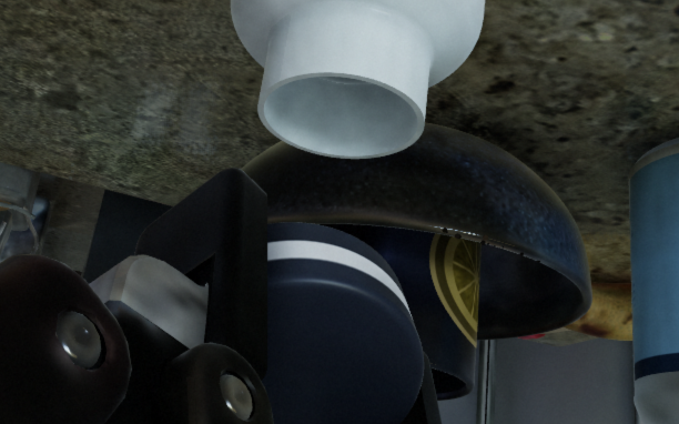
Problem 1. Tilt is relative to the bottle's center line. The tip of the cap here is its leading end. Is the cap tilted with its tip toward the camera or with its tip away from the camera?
It's tilted 37° with its tip away from the camera.
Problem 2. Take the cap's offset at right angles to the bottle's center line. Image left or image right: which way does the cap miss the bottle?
Image left
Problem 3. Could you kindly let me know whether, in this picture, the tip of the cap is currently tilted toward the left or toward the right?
The tip is tilted toward the left.
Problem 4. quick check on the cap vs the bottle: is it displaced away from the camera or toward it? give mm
toward the camera, 5 mm
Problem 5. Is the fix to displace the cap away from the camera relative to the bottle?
Yes
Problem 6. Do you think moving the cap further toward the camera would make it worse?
Yes
